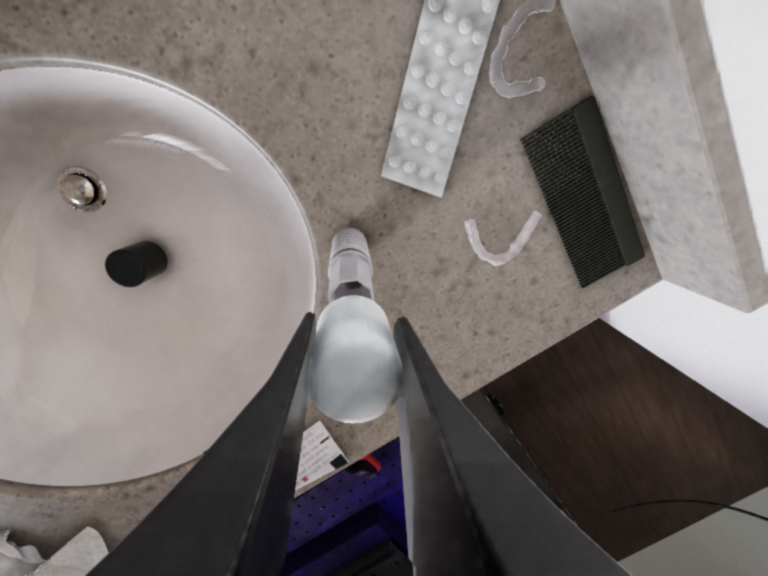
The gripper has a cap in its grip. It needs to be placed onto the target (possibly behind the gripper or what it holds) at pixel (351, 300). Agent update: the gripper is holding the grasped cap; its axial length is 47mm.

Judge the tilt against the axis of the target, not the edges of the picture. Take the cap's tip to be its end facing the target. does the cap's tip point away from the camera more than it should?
yes

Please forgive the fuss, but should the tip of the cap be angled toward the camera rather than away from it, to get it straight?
Yes

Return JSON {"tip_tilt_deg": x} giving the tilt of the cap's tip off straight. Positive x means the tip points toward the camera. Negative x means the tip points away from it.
{"tip_tilt_deg": -6}

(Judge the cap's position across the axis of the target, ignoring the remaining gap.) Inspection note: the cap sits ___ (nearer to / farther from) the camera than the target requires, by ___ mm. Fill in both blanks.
Nearer to, 0.9 mm

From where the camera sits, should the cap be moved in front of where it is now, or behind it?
behind
